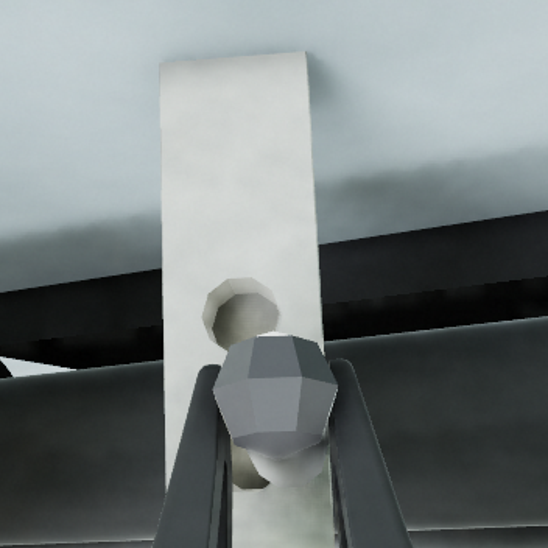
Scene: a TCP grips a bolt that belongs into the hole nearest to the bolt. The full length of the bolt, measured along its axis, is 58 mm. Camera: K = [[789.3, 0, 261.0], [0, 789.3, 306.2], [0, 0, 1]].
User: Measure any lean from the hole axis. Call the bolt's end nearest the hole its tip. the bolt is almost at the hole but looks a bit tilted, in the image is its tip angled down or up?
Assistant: its tip is angled down.

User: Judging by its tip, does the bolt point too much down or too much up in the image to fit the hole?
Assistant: down

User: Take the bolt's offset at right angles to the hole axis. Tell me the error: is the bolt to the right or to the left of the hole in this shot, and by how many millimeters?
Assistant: To the right, 10 millimeters
